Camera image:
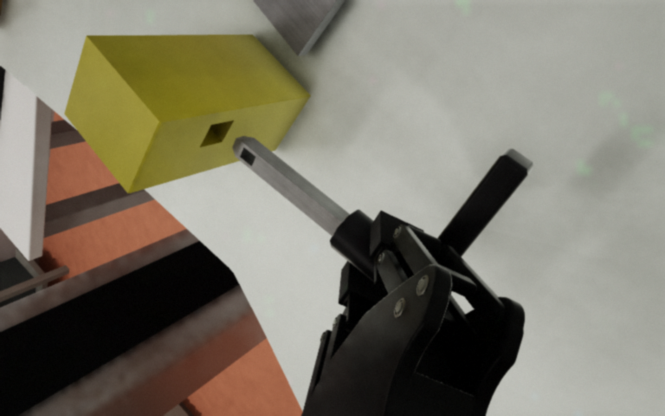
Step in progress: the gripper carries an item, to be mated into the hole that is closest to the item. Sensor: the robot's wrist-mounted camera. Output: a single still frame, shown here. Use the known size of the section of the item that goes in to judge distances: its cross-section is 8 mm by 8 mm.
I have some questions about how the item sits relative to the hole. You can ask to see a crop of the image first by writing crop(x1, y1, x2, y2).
crop(180, 90, 320, 230)
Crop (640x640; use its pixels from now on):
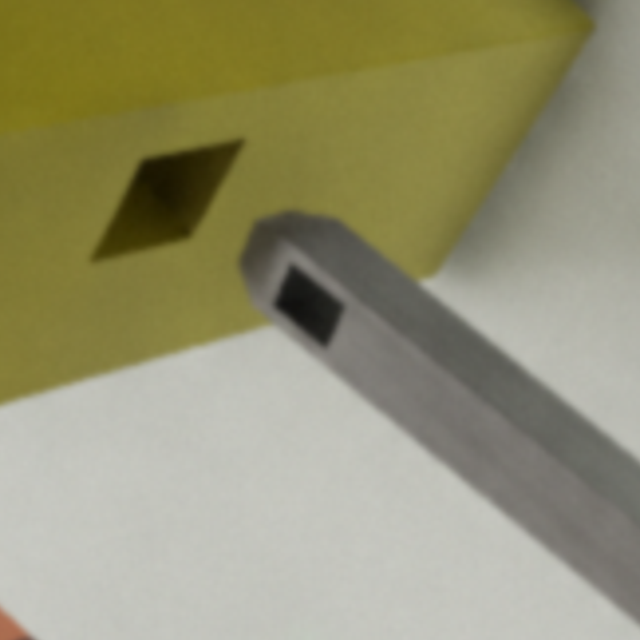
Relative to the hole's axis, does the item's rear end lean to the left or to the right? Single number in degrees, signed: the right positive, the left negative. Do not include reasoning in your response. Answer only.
9
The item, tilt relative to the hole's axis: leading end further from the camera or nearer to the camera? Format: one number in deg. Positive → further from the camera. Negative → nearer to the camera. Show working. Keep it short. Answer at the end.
If it were straight, the item would be seen about 66° from end-on
It's seen about 63° from end-on
Its rear end leans 66 - 63 = 3° nearer to the camera, so its leading end points further from the camera
=> 3
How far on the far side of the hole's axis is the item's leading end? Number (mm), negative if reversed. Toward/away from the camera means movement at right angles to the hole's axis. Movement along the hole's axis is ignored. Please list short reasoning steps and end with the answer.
Leading end at [263, 236], hole at [168, 200]
Gap along the axis ≈ 12.9 mm
Pushed straight in, it lands at [175, 136]
Its miss has a component of 44.1 px nearer to the camera
Scale that way ≈ 5.02 px/mm
Offset = 44.1 / 5.02 = 8.8 mm
=> -8.8
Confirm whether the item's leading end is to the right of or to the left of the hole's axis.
Right
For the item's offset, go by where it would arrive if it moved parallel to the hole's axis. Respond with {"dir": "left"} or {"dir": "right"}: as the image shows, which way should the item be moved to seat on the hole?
{"dir": "left"}
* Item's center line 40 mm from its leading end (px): [594, 505]
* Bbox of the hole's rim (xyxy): [88, 138, 246, 263]
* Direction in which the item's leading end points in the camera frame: [-0.76, -0.61, 0.24]
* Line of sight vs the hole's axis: 64 deg
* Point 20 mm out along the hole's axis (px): [299, 350]
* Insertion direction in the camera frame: [-0.66, -0.73, 0.20]
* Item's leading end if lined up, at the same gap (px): [252, 297]
